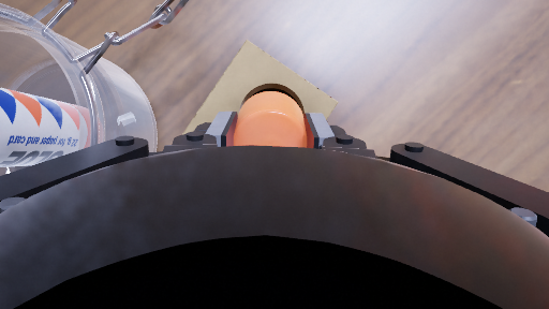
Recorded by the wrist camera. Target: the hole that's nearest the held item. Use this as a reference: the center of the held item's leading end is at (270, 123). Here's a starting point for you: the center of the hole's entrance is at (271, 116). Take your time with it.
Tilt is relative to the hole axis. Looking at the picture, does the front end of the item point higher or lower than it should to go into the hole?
higher
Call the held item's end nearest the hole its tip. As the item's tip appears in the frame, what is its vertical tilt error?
Tip tilted up
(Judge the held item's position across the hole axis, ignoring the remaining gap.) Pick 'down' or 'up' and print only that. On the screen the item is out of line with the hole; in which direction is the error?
down
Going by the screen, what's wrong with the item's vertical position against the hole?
It's low
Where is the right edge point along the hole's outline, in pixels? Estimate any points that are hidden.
(304, 116)
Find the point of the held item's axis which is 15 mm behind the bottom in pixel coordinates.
(270, 136)
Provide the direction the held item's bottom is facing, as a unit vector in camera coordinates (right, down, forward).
[0.00, -0.39, 0.92]
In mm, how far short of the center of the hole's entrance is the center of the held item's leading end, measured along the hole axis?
Can't tell exactly from nearly end-on: about 0 to 14 mm. A look from the side would help.
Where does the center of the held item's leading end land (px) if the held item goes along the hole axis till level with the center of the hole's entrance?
(270, 125)
